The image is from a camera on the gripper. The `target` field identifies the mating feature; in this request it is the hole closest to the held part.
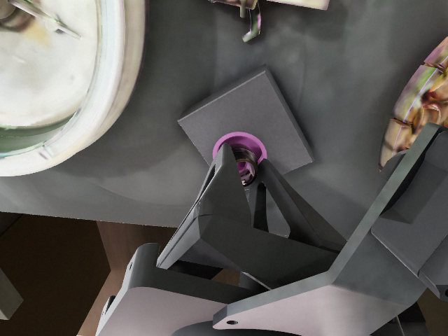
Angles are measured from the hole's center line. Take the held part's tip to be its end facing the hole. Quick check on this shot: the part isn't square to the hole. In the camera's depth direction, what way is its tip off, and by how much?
Away from the camera, 12°

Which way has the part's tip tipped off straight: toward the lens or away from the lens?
Away from the lens, by 12°.

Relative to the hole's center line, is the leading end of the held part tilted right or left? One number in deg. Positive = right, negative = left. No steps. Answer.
-15
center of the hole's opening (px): (239, 156)
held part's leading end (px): (235, 161)
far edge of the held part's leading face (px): (233, 179)
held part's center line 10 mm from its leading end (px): (238, 167)
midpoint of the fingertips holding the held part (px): (241, 158)
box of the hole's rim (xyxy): [216, 135, 262, 175]
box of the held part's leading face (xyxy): [216, 143, 254, 179]
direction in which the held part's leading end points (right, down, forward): [-0.17, -0.37, 0.91]
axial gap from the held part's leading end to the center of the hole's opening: 6.2 mm
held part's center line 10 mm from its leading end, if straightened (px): (234, 170)
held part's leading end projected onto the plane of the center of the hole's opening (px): (236, 156)
